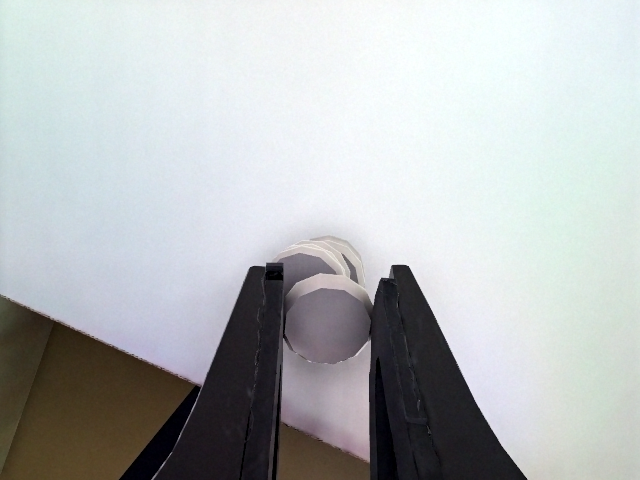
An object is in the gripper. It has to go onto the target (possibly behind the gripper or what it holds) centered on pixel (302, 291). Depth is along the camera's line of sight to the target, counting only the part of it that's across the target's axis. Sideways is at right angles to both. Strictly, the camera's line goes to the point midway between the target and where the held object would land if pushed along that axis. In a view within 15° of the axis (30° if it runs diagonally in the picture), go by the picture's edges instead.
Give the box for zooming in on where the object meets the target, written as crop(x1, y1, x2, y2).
crop(190, 150, 470, 430)
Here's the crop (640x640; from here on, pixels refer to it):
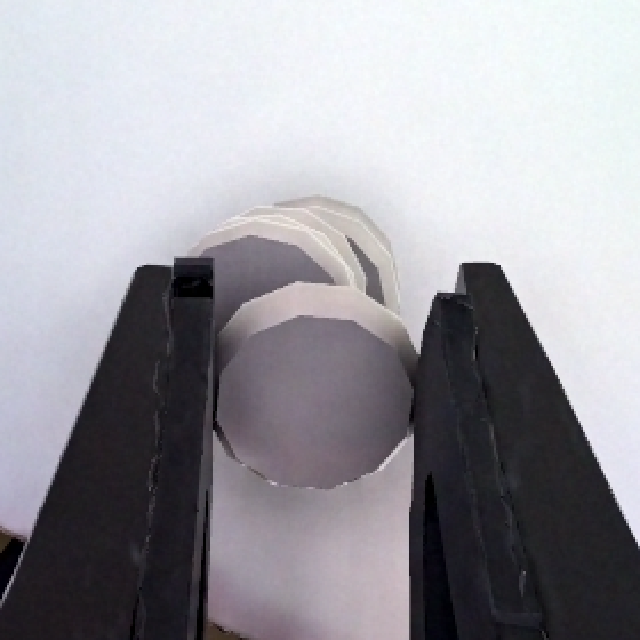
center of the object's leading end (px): (312, 374)
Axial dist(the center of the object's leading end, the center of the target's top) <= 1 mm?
no
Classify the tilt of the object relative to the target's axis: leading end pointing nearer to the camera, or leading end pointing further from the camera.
nearer
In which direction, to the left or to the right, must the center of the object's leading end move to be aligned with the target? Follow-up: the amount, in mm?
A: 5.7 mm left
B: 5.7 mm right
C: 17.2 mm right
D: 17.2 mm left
A
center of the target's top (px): (256, 324)
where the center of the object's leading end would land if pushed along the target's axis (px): (325, 345)
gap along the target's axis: 8.0 mm
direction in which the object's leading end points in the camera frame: [-0.02, -0.36, 0.93]
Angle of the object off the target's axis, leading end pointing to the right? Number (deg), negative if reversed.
-12.8
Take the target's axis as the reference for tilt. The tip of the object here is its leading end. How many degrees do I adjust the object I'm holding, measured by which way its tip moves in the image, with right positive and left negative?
12.8°
